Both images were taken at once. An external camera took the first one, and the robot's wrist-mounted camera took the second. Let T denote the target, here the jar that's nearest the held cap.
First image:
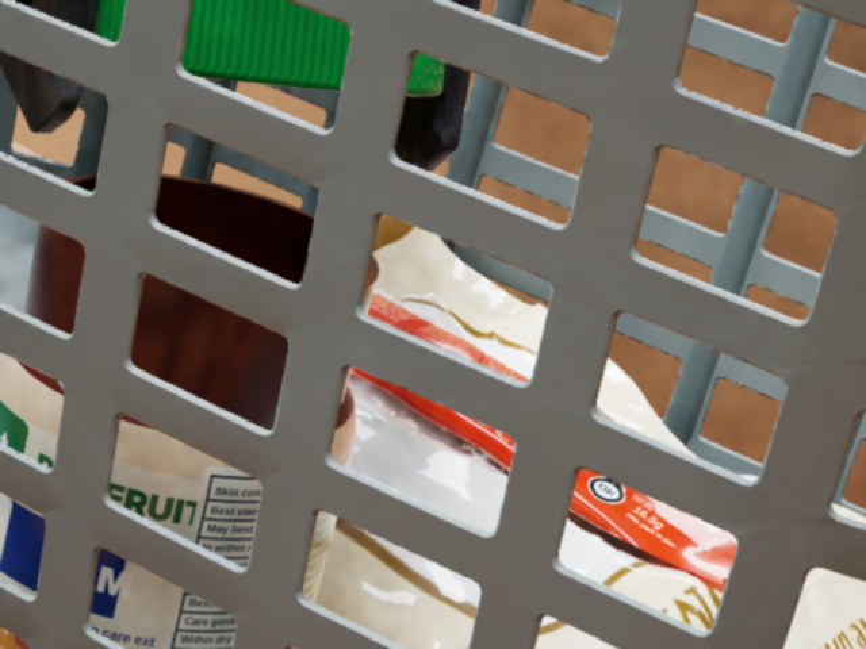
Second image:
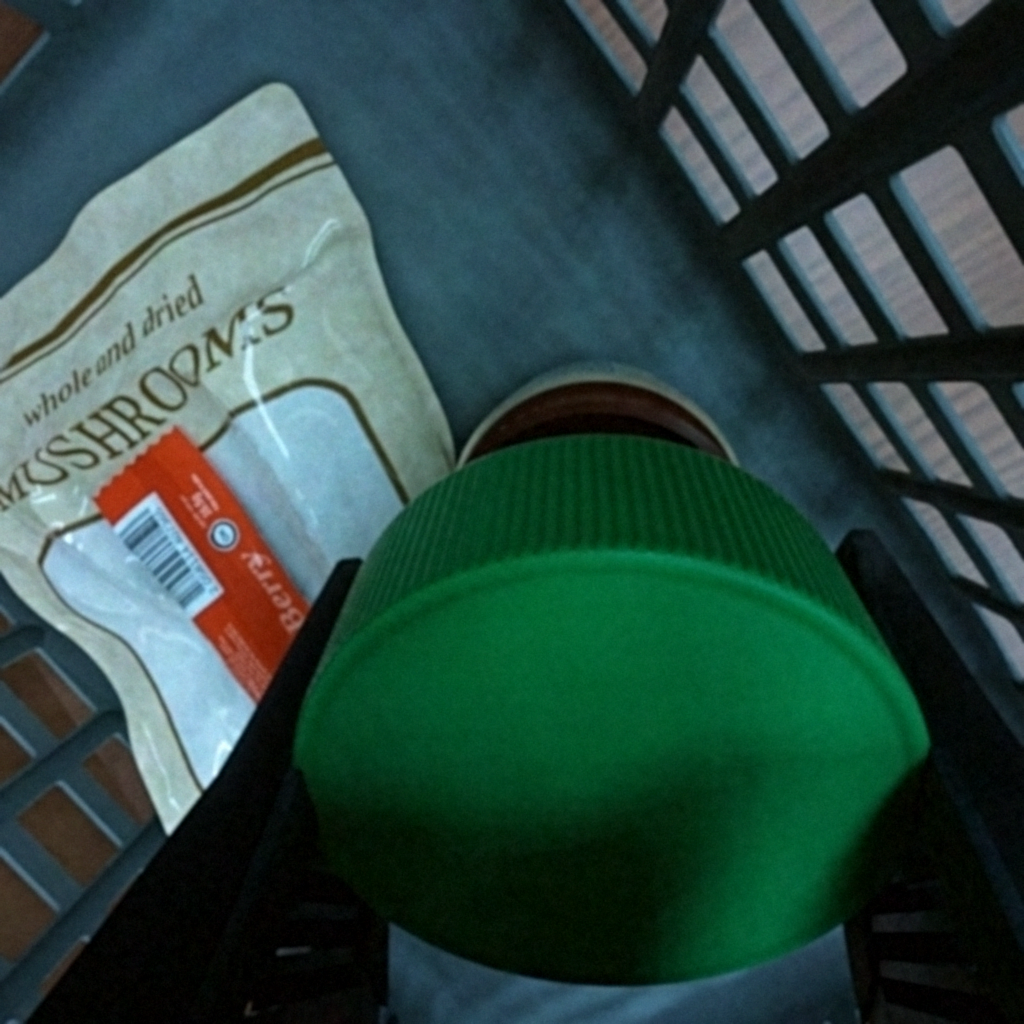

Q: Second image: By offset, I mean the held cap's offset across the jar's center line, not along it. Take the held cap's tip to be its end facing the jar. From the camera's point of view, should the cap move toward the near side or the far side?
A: Toward the near side.
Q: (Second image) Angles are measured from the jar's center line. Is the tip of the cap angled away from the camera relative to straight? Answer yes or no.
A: no
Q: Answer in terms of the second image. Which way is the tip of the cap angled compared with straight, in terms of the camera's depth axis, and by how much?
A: Toward the camera, 14°
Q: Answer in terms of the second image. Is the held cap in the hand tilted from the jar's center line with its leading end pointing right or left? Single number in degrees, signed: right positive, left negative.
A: -1
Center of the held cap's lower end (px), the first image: [242, 72]
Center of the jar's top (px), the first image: [213, 231]
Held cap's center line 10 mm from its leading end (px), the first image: [248, 13]
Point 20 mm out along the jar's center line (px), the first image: [238, 121]
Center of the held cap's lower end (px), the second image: [591, 663]
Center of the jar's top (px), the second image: [594, 569]
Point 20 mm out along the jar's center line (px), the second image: [595, 614]
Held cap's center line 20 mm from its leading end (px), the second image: [597, 782]
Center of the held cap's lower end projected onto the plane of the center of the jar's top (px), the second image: [591, 591]
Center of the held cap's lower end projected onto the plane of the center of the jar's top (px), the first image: [208, 222]
